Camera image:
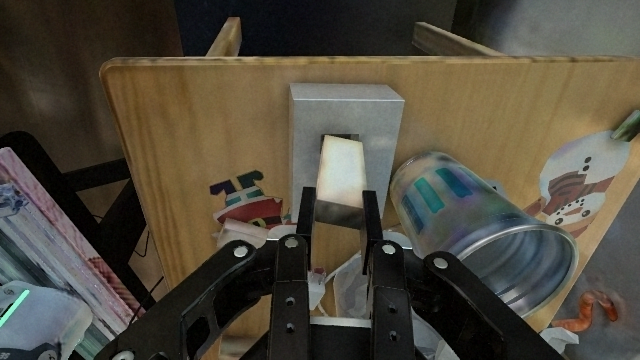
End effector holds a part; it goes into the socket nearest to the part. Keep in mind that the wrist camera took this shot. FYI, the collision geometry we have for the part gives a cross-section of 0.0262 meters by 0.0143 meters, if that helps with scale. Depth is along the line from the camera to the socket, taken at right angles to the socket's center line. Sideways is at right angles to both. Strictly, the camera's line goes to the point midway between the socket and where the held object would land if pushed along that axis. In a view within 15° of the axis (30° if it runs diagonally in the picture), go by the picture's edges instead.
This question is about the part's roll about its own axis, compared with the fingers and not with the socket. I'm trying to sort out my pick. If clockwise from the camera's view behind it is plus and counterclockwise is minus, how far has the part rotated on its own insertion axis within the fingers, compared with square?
9.3°
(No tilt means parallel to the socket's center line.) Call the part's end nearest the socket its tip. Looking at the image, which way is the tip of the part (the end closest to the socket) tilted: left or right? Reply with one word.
right
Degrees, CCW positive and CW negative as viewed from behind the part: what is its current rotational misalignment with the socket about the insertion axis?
-7.7°
